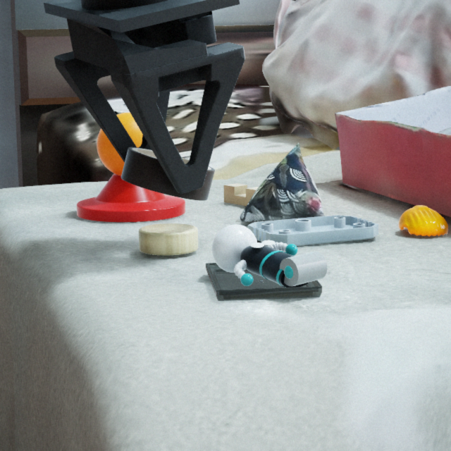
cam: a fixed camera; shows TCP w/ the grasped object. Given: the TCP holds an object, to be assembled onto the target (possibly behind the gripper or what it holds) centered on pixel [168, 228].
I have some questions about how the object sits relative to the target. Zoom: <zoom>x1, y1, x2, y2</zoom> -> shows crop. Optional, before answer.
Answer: <zoom>80, 100, 220, 240</zoom>
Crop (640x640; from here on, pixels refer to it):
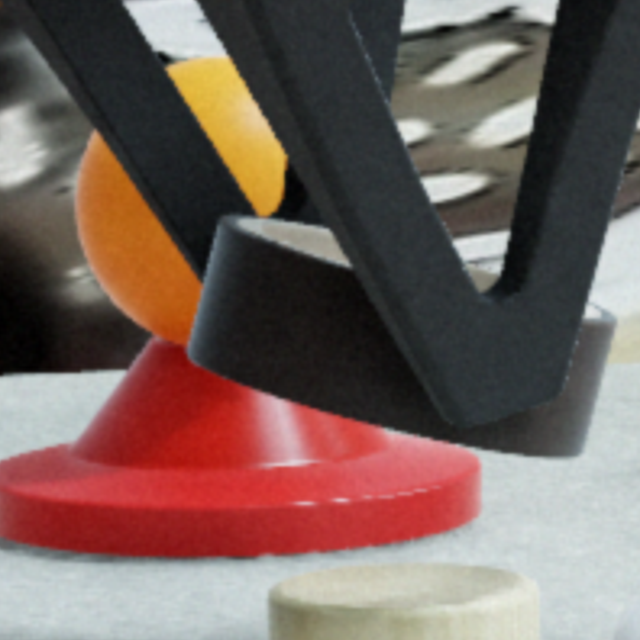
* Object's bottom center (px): [384, 404]
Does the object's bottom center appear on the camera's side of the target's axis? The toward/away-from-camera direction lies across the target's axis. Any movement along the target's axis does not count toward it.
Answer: No
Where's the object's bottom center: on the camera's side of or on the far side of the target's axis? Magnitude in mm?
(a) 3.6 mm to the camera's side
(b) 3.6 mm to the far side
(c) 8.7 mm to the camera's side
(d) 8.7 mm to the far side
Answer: d
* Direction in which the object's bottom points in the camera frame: [-0.25, 0.96, 0.13]
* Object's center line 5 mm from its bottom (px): [395, 364]
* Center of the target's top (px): [403, 584]
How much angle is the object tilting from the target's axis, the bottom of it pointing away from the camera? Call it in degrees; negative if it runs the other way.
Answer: -1
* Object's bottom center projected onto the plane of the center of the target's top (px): [388, 572]
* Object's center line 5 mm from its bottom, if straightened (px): [383, 362]
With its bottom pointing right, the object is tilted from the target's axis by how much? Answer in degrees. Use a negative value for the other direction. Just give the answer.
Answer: -16
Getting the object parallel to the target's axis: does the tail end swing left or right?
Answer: Left
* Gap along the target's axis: 20.4 mm
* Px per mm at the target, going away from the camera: 1.5
